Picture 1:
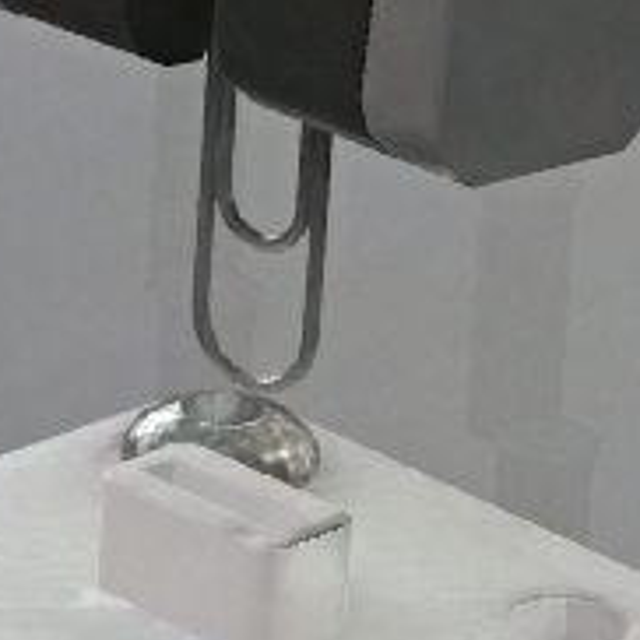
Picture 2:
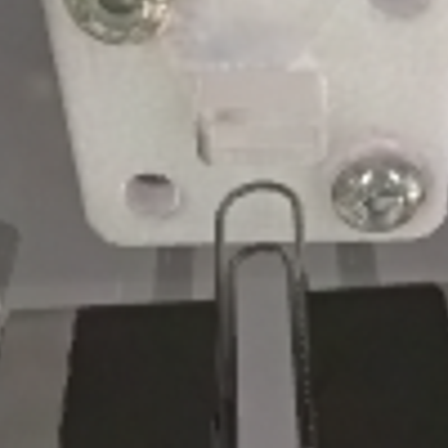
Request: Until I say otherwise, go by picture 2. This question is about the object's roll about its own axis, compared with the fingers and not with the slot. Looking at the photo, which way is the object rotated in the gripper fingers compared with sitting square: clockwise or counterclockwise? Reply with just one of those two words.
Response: counterclockwise

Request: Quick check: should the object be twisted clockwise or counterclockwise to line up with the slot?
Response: clockwise

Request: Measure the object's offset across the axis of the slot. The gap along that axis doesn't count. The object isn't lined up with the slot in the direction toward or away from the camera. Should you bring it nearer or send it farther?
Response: Nearer

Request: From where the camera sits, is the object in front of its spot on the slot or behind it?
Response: behind

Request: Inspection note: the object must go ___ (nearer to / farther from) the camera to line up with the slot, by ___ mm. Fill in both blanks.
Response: Nearer to, 0.8 mm
